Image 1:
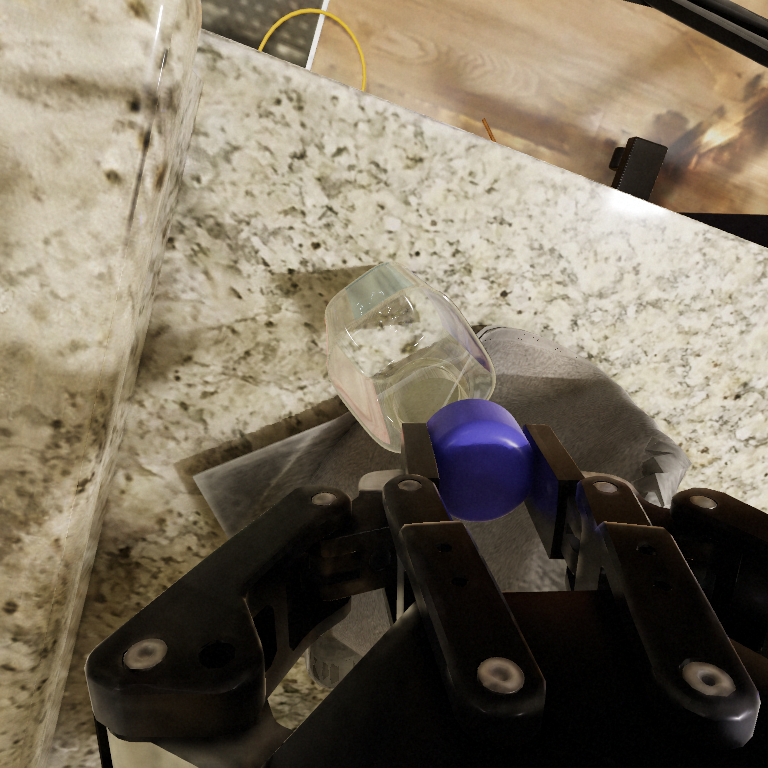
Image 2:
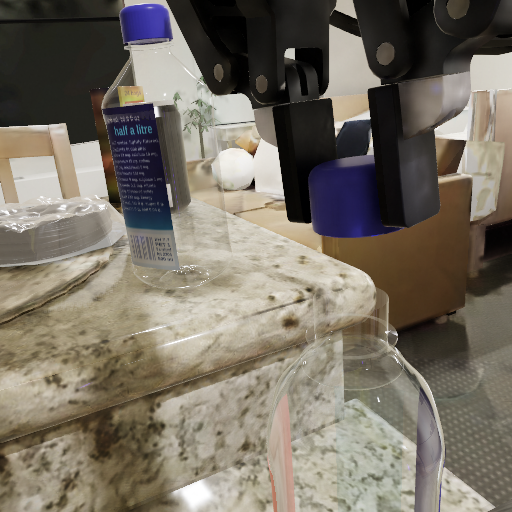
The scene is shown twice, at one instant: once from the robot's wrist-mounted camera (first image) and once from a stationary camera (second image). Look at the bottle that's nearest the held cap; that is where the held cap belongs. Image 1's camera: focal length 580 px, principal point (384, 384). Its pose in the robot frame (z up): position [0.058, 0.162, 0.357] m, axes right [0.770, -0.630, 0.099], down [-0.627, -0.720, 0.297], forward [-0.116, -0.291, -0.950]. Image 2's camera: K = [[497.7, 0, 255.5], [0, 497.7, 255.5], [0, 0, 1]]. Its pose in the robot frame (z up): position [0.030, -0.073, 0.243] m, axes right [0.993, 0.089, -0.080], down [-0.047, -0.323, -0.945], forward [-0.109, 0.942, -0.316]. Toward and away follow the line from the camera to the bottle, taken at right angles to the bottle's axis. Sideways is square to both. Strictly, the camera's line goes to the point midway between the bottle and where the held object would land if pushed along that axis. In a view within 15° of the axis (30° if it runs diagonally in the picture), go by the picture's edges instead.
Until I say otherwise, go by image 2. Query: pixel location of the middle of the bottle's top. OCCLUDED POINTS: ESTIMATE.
(350, 297)

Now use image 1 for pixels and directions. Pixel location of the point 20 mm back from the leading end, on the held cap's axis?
(483, 478)

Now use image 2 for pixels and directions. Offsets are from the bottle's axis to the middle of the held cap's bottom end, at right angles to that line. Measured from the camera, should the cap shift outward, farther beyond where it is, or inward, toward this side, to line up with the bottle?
Outward

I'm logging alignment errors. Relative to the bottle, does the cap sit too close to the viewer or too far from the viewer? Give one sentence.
It sits too close to the viewer.

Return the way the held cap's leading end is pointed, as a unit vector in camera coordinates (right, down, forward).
[0.14, 0.95, 0.29]

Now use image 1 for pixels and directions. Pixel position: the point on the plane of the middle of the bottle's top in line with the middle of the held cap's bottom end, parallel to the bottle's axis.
(451, 415)

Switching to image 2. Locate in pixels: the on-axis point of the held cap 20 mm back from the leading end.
(356, 160)

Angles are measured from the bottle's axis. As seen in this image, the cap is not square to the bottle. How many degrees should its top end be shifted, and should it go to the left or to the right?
3.9 degrees, to the right

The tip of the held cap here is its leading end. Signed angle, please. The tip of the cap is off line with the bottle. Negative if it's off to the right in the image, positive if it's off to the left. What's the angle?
-3.9°

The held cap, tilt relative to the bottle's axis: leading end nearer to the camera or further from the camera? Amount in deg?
nearer, 1.1 degrees

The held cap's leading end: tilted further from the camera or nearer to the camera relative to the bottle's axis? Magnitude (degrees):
nearer, 1.1 degrees

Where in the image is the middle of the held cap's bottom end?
(362, 224)

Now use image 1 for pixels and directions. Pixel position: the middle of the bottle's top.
(434, 413)

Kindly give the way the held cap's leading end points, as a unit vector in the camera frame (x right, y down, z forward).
[-0.03, -0.32, 0.95]

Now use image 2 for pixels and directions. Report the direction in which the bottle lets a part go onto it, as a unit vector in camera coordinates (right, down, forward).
[0.08, 0.95, 0.32]

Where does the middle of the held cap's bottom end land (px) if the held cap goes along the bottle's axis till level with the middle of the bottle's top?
(363, 302)

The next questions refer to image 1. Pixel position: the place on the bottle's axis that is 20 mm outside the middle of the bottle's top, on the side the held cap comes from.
(446, 435)

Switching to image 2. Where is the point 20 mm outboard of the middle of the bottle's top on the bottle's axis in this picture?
(349, 241)

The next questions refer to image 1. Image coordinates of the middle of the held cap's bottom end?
(470, 447)

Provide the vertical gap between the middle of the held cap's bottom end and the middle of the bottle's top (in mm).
26.9 mm

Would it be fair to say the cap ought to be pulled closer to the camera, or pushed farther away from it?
pulled

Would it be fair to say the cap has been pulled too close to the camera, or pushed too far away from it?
pushed
